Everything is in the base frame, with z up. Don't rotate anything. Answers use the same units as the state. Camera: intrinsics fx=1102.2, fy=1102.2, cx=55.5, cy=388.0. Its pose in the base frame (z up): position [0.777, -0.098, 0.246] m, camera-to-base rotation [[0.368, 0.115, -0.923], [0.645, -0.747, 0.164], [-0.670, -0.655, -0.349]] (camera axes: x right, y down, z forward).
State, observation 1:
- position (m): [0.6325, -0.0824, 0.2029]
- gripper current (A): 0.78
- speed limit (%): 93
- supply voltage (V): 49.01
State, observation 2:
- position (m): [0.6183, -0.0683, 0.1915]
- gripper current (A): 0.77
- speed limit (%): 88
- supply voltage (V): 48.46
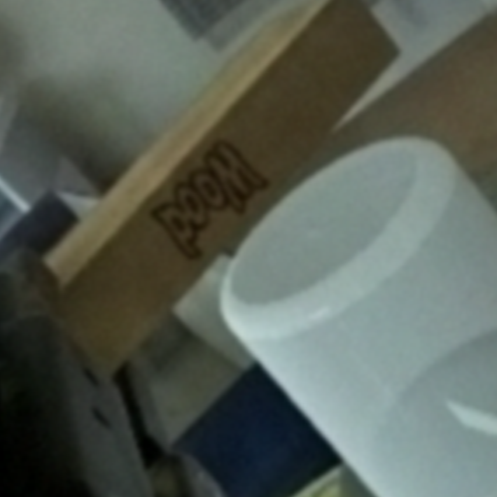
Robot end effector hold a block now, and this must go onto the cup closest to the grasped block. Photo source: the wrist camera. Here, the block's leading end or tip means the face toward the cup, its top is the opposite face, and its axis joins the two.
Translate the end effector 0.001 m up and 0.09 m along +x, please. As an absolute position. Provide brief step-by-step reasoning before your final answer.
Now at [0.6183, -0.0683, 0.1915]
Move by [0.0900, 0.0000, 0.0010]
x: 0.6183 + 0.0900 = 0.7083
y: -0.0683 + 0.0000 = -0.0683
z: 0.1915 + 0.0010 = 0.1925
Final answer: [0.7083, -0.0683, 0.1925]
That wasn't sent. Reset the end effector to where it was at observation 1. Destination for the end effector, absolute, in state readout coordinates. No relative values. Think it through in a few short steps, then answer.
Now at [0.6183, -0.0683, 0.1915]
Move by [0.0142, -0.0141, 0.0114]
x: 0.6183 + 0.0142 = 0.6325
y: -0.0683 - 0.0141 = -0.0824
z: 0.1915 + 0.0114 = 0.2029
Final answer: [0.6325, -0.0824, 0.2029]
